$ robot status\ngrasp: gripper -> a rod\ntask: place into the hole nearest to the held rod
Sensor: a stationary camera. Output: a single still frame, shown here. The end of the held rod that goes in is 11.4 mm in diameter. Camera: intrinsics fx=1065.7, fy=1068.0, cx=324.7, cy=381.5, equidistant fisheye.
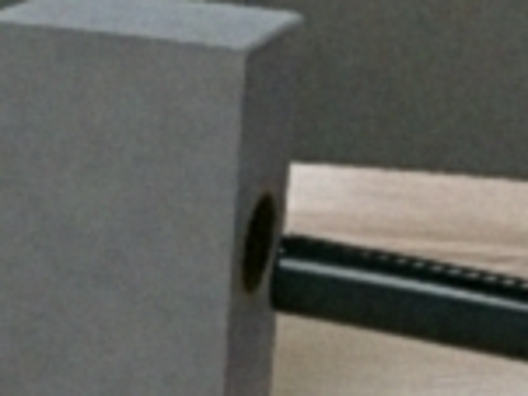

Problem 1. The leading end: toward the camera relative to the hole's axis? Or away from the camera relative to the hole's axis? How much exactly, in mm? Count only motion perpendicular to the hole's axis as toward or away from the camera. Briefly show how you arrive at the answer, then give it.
Leading end at (274, 271), hole at (259, 243)
Gap along the axis ≈ 2.4 mm
Pushed straight in, it lands at (258, 267)
Its miss has a component of 3.7 px away from the camera
Scale that way ≈ 1.84 px/mm
Offset = 3.7 / 1.84 = 2.0 mm
So: 2.0 mm away
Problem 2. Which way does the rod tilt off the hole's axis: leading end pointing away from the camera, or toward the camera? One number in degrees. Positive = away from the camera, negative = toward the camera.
-5
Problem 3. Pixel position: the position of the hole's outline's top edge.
(269, 192)
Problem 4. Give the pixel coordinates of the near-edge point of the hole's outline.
(245, 240)
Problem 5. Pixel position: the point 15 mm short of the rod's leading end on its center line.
(381, 292)
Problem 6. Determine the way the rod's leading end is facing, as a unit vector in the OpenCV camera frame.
[-0.98, -0.20, 0.08]
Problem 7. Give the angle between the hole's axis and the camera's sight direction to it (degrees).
75
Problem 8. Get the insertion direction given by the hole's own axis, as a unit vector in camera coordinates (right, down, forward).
[-0.96, -0.21, 0.17]
